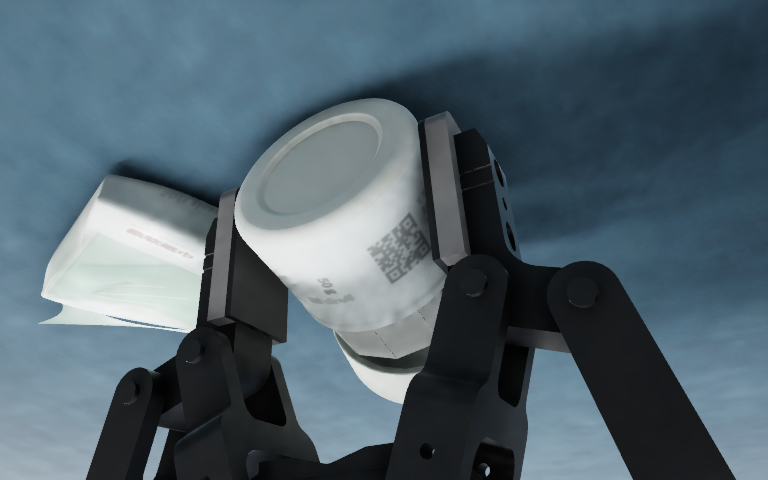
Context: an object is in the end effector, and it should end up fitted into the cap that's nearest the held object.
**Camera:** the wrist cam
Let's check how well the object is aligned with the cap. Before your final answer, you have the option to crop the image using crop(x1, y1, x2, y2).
crop(200, 80, 600, 480)
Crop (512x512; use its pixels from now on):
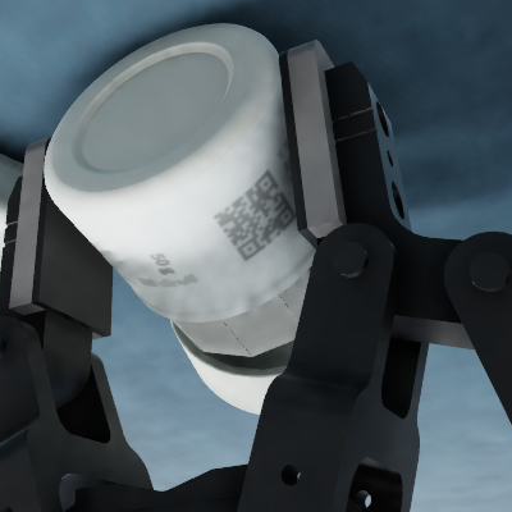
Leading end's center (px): [263, 265]
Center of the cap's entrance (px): [272, 274]
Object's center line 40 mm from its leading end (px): [174, 138]
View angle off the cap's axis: 38°
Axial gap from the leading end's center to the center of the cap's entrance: 7 mm
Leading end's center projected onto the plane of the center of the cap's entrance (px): [271, 281]
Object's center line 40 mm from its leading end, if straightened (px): [203, 140]
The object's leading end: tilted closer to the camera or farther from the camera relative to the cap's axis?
Closer
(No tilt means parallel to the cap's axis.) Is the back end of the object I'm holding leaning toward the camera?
No.
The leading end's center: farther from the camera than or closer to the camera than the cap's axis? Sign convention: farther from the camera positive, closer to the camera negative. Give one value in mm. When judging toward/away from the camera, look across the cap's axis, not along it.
-2
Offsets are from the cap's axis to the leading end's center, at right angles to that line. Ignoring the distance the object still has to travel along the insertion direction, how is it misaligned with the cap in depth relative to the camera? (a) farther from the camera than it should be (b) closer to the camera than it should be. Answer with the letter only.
b
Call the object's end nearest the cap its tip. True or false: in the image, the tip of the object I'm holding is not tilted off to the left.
True
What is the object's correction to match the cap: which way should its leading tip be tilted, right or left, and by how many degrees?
Left, 7 degrees
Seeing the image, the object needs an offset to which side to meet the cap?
The right
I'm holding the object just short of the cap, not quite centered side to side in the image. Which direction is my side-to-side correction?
Rightward.
